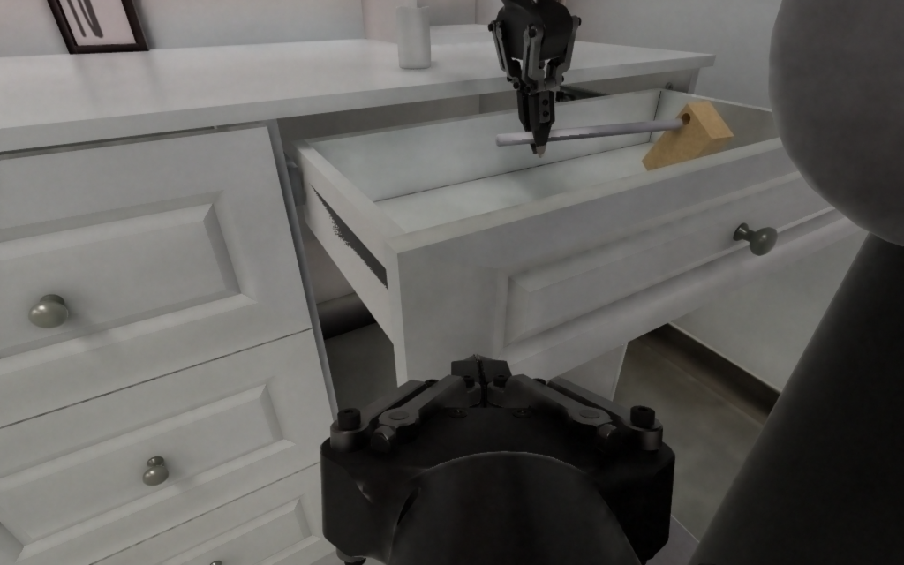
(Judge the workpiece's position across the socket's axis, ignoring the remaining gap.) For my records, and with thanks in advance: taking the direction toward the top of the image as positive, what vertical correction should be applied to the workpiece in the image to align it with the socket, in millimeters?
+4 mm
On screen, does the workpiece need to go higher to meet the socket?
Yes
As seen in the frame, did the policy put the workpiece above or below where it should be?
Below
